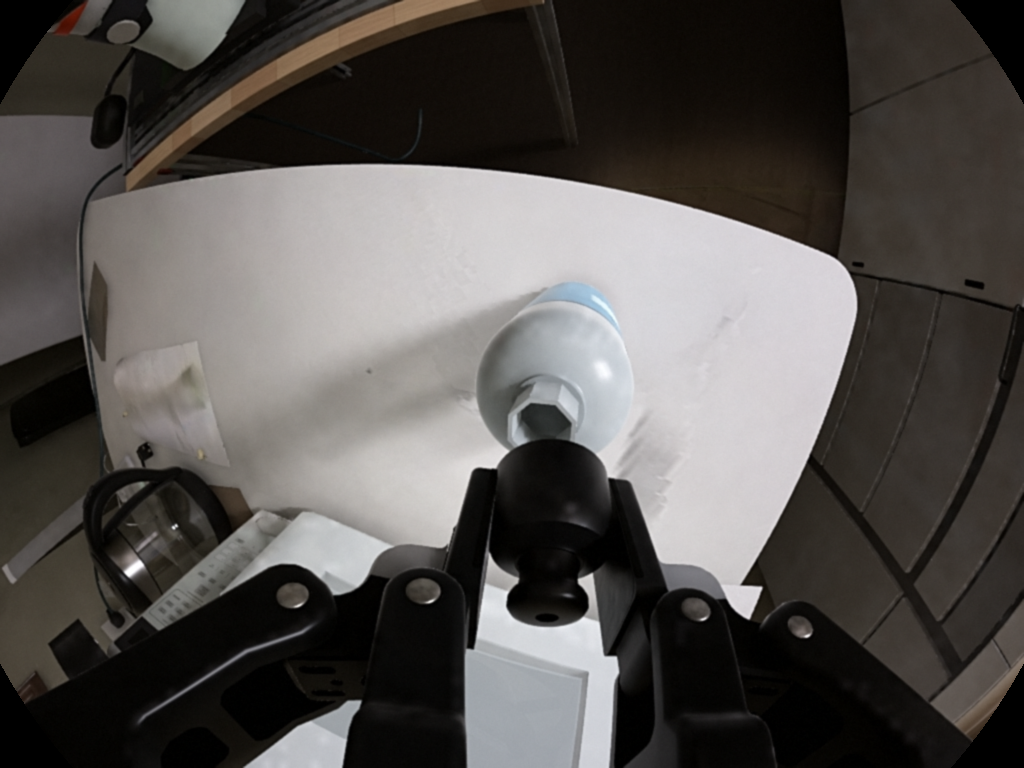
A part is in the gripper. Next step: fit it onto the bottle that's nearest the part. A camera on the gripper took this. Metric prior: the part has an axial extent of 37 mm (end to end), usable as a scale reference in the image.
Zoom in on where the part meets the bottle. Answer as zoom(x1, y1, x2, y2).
zoom(340, 290, 710, 660)
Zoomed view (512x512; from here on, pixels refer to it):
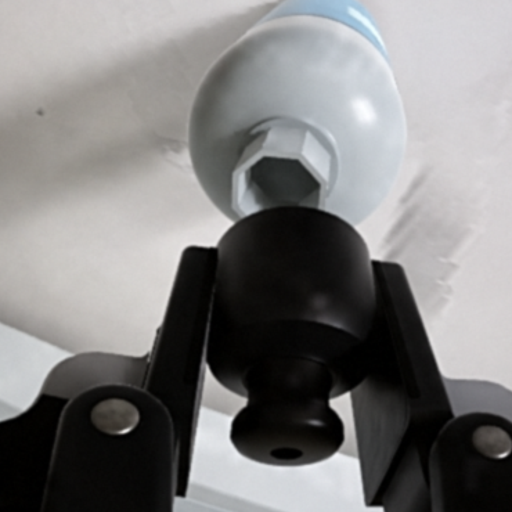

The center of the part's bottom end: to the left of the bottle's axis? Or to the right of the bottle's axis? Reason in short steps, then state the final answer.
Leading end at (291, 261), bottle at (278, 195)
Gap along the axis ≈ 27.2 mm
Pushed straight on, it lands at (305, 195)
Its miss has a component of 25.7 px to the right
Scale that way ≈ 4.52 px/mm
Offset = 25.7 / 4.52 = 5.7 mm
Final answer: right

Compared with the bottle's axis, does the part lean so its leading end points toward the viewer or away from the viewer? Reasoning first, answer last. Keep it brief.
Leading end at (291, 261)
30 mm back along its center line: (288, 411)
If it were straight, that would be at (265, 378)
The difference has a component of 33.0 px away from the viewer
At about 4.93 px/mm, that's 33.0 / 4.93 = 6.7 mm
Its rear end leans asin(6.7 / 30) = 13° that way, so its leading end points toward the viewer
Final answer: toward

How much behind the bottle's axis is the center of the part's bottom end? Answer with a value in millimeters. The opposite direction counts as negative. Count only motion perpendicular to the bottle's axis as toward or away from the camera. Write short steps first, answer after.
Leading end at (291, 261), bottle at (278, 195)
Gap along the axis ≈ 27.2 mm
Pushed straight on, it lands at (305, 195)
Its miss has a component of 6.0 px toward the viewer
Scale that way ≈ 4.06 px/mm
Offset = 6.0 / 4.06 = 1.5 mm
Final answer: -1.5

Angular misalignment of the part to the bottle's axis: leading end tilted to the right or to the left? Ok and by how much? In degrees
9 degrees left

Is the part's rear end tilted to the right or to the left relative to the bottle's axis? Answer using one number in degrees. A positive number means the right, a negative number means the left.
+9

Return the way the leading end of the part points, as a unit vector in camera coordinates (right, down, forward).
[0.08, -0.55, 0.83]
